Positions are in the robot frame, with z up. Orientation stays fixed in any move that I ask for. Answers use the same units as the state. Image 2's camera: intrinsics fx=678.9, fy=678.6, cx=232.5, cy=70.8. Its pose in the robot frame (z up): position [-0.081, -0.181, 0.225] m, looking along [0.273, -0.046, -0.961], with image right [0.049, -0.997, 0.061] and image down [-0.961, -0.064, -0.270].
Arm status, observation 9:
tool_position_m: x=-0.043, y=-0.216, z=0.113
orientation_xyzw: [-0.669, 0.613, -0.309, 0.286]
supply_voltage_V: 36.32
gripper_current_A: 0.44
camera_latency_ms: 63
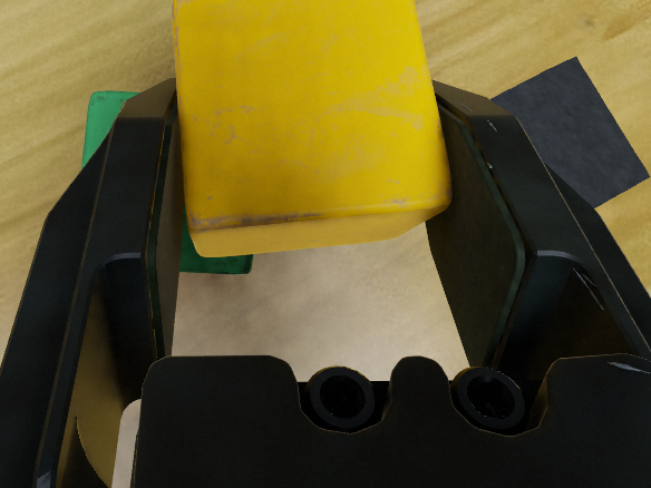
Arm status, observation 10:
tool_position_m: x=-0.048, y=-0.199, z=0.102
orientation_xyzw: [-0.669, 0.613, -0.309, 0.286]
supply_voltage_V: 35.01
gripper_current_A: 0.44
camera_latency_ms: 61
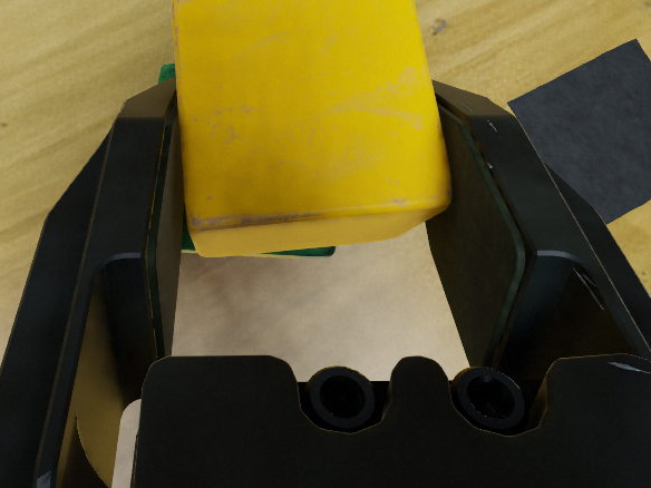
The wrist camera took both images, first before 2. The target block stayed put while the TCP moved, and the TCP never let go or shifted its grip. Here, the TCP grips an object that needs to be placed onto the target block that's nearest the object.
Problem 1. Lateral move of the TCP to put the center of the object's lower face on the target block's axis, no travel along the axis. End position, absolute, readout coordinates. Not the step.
x=-0.049, y=-0.191, z=0.102
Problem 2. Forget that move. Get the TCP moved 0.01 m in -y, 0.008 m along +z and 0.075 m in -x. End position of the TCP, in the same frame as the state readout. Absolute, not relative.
x=-0.123, y=-0.209, z=0.110
